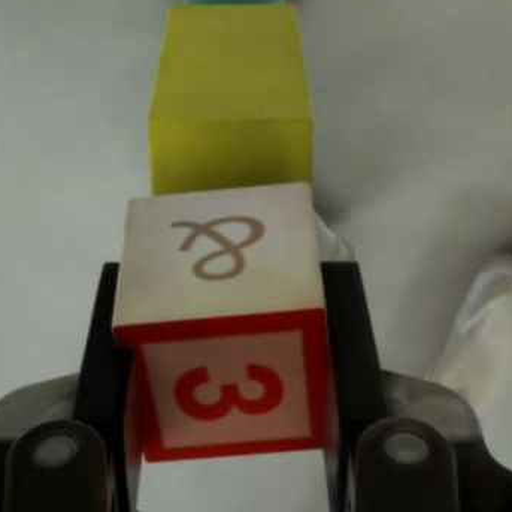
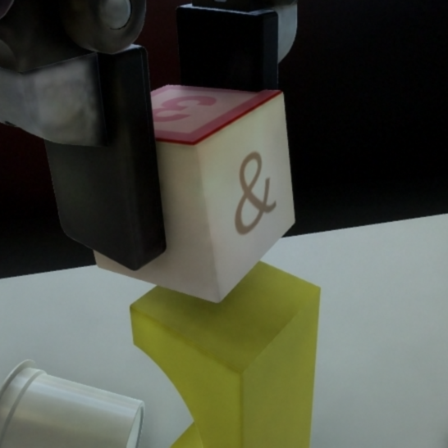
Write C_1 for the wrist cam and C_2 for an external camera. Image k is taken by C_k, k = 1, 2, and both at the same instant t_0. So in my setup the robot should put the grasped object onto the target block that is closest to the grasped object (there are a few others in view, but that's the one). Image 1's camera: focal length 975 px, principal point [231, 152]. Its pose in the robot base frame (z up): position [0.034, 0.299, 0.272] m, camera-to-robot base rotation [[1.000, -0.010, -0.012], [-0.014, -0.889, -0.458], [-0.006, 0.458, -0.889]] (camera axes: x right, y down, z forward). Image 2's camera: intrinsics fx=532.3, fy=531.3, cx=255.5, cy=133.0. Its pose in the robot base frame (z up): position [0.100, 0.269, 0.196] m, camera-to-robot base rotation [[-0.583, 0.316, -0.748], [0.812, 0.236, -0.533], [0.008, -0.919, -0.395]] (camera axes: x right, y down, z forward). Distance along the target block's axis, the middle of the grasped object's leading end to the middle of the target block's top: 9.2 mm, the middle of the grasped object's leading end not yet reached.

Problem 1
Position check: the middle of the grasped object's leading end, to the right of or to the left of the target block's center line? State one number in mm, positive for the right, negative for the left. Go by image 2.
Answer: -5

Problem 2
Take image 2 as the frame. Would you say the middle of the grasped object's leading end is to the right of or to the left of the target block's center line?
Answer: Left
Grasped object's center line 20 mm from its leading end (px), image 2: [185, 156]
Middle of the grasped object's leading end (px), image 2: [200, 244]
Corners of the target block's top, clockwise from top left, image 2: [126, 306], [218, 239], [323, 286], [241, 375]
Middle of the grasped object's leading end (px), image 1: [227, 257]
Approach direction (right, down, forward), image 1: [0.01, -0.46, 0.89]
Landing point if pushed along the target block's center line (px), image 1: [228, 229]

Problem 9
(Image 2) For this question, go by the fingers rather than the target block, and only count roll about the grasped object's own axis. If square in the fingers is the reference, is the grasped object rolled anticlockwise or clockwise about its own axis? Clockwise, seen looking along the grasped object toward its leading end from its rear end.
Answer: Anticlockwise
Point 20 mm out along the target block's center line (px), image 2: [226, 213]
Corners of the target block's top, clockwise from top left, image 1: [145, 119], [314, 117], [310, 260], [153, 261]

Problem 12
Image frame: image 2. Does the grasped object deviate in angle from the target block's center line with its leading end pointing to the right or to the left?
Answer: Right

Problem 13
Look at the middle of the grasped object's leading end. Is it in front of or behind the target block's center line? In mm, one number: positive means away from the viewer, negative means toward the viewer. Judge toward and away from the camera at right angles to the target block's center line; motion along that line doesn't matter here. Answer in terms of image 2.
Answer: 6
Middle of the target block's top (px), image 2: [227, 296]
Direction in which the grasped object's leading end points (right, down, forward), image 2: [0.11, 0.94, 0.33]
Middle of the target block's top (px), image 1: [231, 192]

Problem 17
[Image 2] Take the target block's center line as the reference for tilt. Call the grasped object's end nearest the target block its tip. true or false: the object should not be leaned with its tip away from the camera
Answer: false

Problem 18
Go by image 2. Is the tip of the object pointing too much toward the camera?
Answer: Yes
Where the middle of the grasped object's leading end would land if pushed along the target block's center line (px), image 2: [201, 280]
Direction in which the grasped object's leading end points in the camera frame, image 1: [-0.01, -0.57, 0.82]
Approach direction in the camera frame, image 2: [-0.01, 0.92, 0.39]

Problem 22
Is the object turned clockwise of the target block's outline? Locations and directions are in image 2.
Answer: No.

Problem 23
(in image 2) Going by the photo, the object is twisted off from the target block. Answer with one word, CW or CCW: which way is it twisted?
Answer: CCW
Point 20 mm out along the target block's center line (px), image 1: [230, 254]
